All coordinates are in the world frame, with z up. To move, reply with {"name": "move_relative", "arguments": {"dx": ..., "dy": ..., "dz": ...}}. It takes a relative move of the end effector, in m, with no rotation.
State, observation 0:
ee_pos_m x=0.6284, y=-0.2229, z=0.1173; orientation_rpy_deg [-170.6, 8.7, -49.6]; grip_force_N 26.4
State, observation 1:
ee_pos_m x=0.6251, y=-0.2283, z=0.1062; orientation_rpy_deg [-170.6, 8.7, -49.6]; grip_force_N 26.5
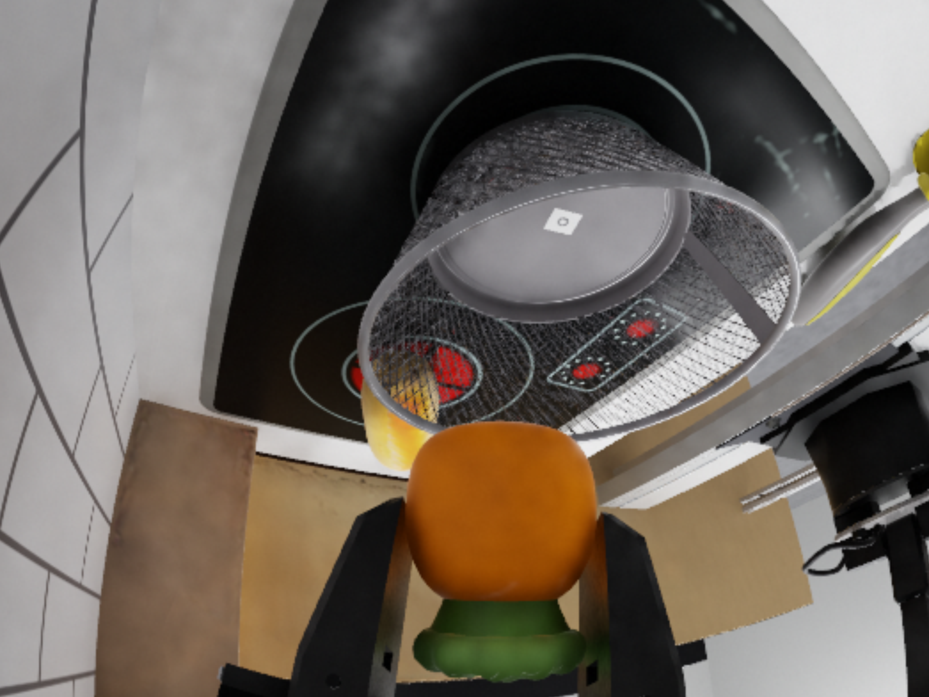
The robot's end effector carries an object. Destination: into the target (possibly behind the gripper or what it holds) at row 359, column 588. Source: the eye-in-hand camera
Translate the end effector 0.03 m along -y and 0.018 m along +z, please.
{"name": "move_relative", "arguments": {"dx": 0.0000, "dy": -0.0300, "dz": 0.0180}}
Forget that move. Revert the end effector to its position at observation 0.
{"name": "move_relative", "arguments": {"dx": 0.0033, "dy": 0.0054, "dz": 0.0111}}
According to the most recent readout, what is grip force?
26.5 N
